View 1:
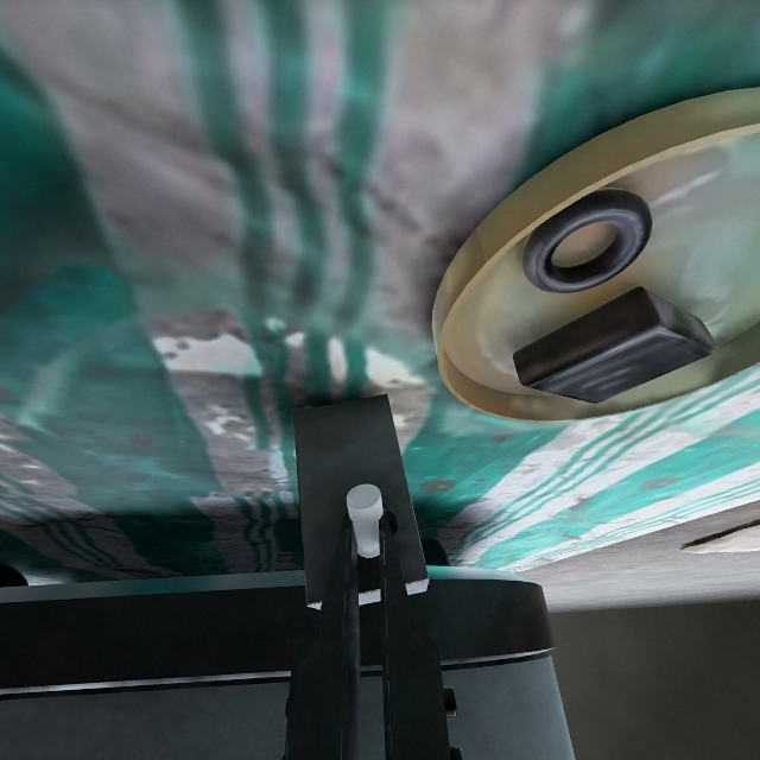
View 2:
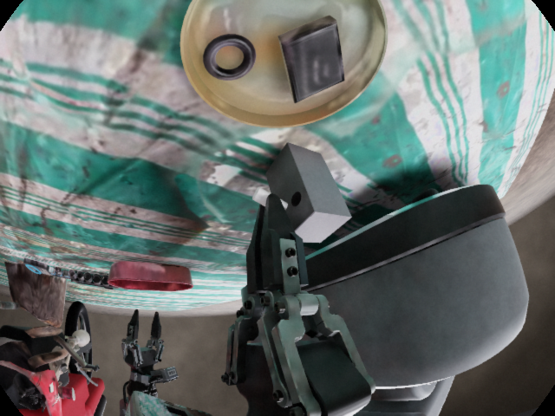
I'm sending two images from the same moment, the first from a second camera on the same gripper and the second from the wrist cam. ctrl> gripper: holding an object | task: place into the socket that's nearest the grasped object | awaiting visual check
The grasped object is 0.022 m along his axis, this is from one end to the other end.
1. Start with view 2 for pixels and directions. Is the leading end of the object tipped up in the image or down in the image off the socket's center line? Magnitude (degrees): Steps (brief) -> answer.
Leading end at [284, 209]
20 mm back along its center line: [257, 195]
If it were straight, that would be at [257, 205]
The difference has a component of 9.9 px up in the image
At about 1.58 px/mm, that's 9.9 / 1.58 = 6.3 mm
Its back end leans asin(6.3 / 20) = 18° that way, so its leading end points down in the image
=> 18° down
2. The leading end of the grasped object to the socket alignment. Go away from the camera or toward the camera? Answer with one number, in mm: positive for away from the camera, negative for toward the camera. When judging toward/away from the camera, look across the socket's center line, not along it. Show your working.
View 2: leading end at [284, 209], socket at [296, 199]
View 1: leading end at [371, 545], socket at [380, 524]
Let g be the gap along the axis, d the offset away from view 2's camera, and s the offset downward in view 2
s ≈ 8.1 mm
In view 2 it looks 6.6 mm out along the axis: 0.81 g + 0.59 d - 0.02 s = 6.6
In view 1 it looks -4.3 mm across the axis (right is positive): -0.67 d - 0.74 s = -4.3
Solving: g = 10.2 mm, d = -2.5 mm
=> 2.5
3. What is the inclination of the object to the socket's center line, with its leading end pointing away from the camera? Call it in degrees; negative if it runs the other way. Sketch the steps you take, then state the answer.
If it were straight, the object would be seen about 57° from end-on
It's seen about 74° from end-on
Its back end leans 74 - 57 = 17° away from the camera, so its leading end points toward the camera
=> -17
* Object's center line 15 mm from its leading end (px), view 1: [363, 512]
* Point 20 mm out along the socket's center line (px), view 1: [375, 508]
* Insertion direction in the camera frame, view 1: [0.07, 0.54, 0.84]
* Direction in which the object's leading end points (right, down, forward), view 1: [0.14, 0.83, 0.54]
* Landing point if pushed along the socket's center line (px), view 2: [296, 210]
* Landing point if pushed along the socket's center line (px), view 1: [374, 551]
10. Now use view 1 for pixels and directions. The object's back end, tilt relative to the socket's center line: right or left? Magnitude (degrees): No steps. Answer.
4° left
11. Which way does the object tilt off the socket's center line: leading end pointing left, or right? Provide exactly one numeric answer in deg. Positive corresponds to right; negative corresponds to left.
4
